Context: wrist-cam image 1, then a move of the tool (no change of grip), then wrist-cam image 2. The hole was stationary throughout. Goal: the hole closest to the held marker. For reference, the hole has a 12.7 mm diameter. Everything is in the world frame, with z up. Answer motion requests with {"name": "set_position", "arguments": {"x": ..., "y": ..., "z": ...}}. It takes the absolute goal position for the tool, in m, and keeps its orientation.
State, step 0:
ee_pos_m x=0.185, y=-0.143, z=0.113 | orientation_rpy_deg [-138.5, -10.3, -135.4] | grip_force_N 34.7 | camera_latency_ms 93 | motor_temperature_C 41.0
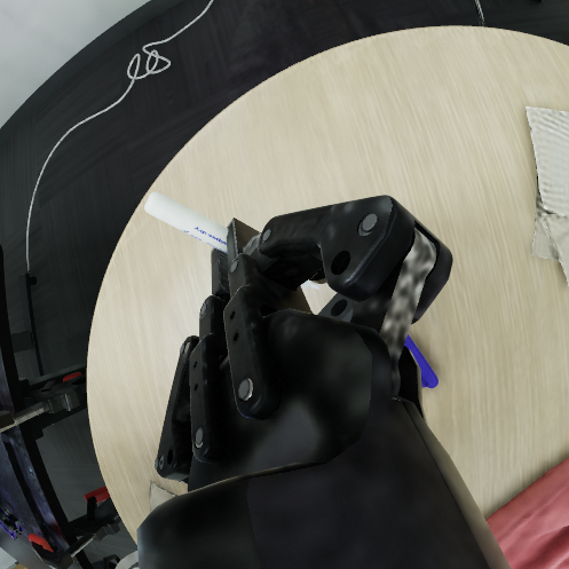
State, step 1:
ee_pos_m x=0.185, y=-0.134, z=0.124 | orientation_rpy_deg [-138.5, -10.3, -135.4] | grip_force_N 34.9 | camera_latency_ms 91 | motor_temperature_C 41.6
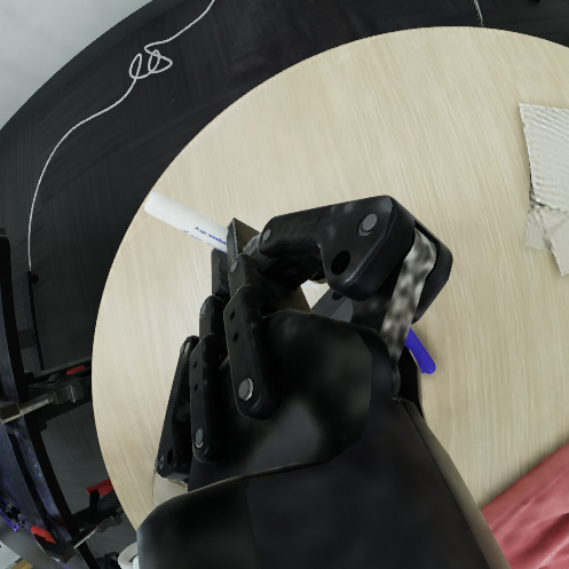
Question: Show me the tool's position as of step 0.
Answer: x=0.185, y=-0.143, z=0.113
